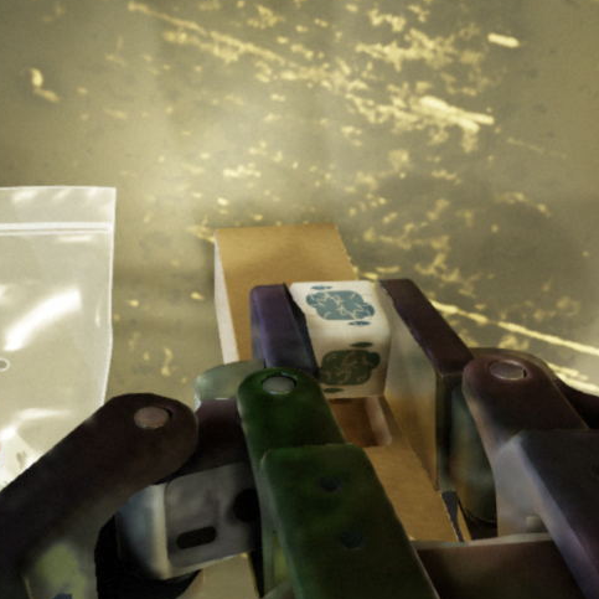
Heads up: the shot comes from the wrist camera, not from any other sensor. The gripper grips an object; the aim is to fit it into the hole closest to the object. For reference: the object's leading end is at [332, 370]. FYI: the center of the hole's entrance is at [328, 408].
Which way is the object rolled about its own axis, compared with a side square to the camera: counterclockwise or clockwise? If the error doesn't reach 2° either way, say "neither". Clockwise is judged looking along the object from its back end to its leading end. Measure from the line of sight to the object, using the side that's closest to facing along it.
Counterclockwise

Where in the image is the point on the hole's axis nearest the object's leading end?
[331, 378]

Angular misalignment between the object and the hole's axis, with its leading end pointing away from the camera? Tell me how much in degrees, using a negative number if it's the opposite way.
-2

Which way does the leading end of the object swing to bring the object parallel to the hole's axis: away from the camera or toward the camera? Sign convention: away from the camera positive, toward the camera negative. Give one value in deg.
2

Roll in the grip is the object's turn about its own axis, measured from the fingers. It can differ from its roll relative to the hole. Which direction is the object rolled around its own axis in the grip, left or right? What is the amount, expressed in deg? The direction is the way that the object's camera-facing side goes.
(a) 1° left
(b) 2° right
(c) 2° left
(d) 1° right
b

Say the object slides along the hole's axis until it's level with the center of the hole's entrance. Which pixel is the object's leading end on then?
[330, 400]

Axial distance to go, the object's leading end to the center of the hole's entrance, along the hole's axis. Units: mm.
7.8 mm

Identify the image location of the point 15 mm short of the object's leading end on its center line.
[340, 308]

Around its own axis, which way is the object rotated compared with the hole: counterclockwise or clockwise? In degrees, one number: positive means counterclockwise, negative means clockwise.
1

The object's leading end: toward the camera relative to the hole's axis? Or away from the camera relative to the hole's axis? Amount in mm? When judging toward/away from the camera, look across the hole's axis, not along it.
Away, 2.0 mm

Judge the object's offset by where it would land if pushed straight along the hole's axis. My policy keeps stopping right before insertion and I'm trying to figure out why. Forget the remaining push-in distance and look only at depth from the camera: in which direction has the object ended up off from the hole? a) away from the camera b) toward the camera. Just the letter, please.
a

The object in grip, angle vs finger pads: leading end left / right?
Left
